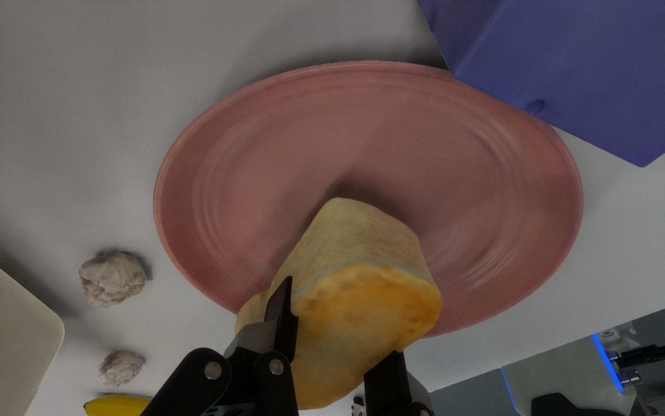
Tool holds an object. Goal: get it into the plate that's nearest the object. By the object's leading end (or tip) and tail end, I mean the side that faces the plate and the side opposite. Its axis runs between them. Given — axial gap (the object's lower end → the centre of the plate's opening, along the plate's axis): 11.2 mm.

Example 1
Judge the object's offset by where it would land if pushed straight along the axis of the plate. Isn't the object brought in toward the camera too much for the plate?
No
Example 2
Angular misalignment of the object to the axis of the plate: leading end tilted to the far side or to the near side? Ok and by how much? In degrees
11° to the far side
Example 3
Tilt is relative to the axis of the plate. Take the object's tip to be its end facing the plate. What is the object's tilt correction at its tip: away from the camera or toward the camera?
The tip needs 11° toward the camera.
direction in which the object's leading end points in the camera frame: [-0.04, -0.56, 0.82]
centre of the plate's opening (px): [358, 261]
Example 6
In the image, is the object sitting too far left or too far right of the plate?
Left
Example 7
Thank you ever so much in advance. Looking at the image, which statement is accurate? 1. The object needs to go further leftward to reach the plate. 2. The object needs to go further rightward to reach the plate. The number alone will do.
2
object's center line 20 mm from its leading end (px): [323, 322]
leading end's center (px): [322, 289]
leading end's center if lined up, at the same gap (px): [358, 280]
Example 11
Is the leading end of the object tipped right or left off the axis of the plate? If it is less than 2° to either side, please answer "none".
left
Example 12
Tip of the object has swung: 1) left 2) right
1
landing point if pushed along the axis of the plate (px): [323, 270]
